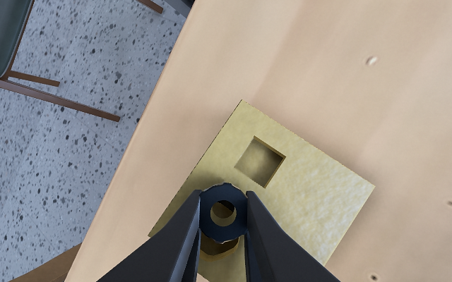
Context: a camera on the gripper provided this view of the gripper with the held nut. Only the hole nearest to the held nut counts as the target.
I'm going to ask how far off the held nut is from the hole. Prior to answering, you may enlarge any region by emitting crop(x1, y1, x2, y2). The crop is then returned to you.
crop(140, 112, 310, 282)
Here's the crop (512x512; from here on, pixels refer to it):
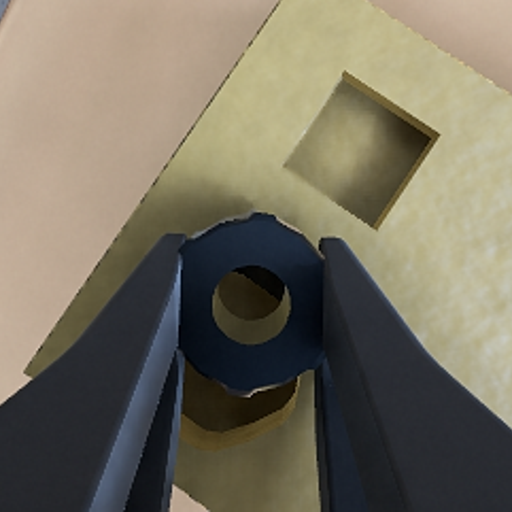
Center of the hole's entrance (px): [218, 360]
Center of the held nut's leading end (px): [251, 285]
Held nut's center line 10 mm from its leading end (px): [251, 297]
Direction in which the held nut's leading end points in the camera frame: [-0.01, 0.08, 1.00]
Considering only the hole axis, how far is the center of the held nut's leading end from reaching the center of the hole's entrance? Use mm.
Unclear when looking along the axis: about 0 to 12 mm. A side view would settle it.
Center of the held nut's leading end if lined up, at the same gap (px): [217, 363]
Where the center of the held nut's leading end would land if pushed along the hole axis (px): [252, 284]
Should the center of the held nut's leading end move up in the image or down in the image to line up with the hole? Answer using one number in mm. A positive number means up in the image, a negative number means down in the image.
-10
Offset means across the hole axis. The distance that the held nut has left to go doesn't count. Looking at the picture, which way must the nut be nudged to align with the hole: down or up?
Down
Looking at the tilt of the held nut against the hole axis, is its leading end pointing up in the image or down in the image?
Up
